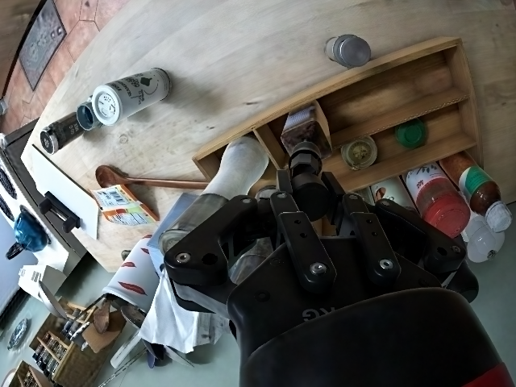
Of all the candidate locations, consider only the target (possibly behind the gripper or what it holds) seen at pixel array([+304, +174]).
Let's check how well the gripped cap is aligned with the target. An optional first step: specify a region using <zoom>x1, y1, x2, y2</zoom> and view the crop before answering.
<zoom>250, 150, 350, 250</zoom>
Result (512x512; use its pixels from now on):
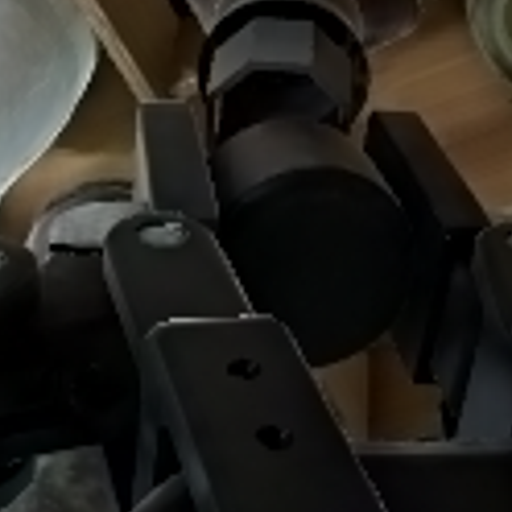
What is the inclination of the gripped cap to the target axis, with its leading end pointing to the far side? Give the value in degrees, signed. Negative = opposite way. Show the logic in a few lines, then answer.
Leading end at (285, 213)
10 mm back along its center line: (299, 246)
If it were straight, that would be at (281, 258)
The difference has a component of 11.7 px to the near side
At about 6.44 px/mm, that's 11.7 / 6.44 = 1.8 mm
Its tail end leans asin(1.8 / 10) = 10° that way, so its leading end points to the far side
Answer: 10
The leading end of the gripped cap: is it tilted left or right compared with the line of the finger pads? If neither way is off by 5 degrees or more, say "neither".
neither
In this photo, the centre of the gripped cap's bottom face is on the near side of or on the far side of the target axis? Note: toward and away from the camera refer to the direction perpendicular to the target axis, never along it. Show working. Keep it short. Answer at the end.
Leading end at (285, 213), target at (277, 126)
Gap along the axis ≈ 16.4 mm
Pushed straight on, it lands at (290, 149)
Its miss has a component of 20.8 px to the far side
Scale that way ≈ 6.01 px/mm
Offset = 20.8 / 6.01 = 3.5 mm
Answer: Far side
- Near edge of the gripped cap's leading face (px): (290, 117)
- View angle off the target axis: 30 degrees
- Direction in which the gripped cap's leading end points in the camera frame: [0.00, -0.42, 0.91]
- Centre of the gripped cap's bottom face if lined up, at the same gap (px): (271, 190)
